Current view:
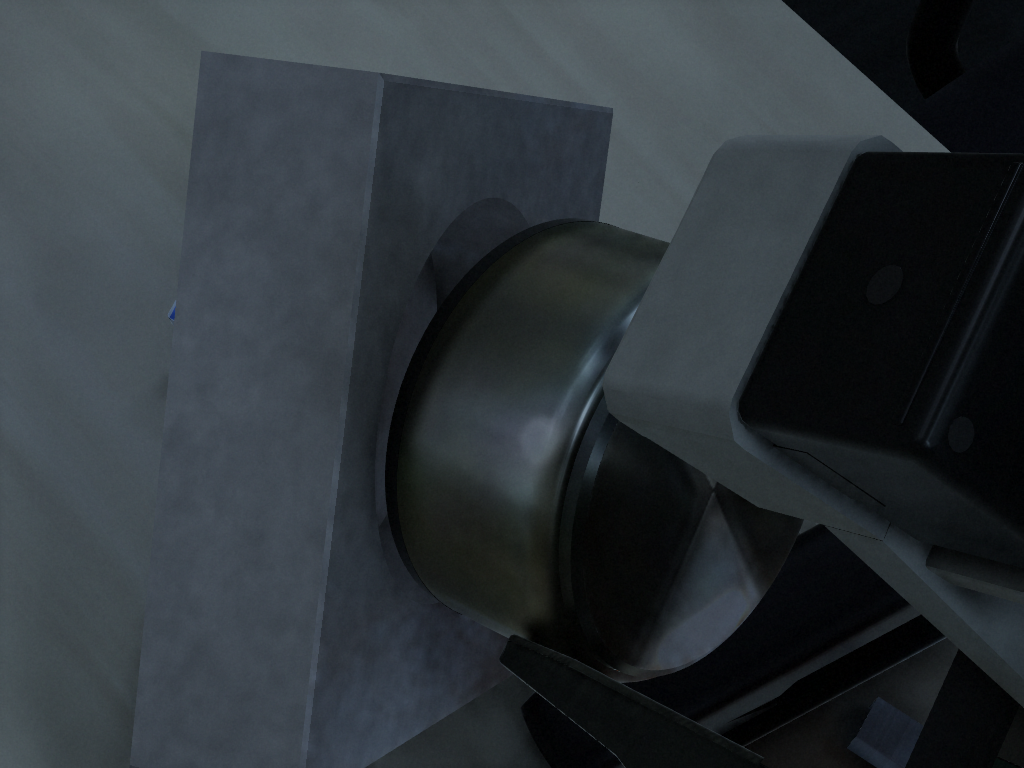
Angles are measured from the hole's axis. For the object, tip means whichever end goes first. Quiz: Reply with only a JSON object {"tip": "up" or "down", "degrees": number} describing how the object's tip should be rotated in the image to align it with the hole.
{"tip": "down", "degrees": 9}
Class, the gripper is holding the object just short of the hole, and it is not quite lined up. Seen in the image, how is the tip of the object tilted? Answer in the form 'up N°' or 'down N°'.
up 9°
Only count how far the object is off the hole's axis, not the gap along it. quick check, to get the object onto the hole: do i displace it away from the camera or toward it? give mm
away from the camera, 0.9 mm
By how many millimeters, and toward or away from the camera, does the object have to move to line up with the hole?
0.9 mm away from the camera.
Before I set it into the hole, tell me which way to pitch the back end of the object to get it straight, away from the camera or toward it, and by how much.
Away from the camera by 19°
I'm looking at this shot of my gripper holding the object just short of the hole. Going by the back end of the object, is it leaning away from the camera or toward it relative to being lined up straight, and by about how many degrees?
Toward the camera, 19°
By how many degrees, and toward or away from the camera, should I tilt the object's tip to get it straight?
19 degrees, toward the camera.
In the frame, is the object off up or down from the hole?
down
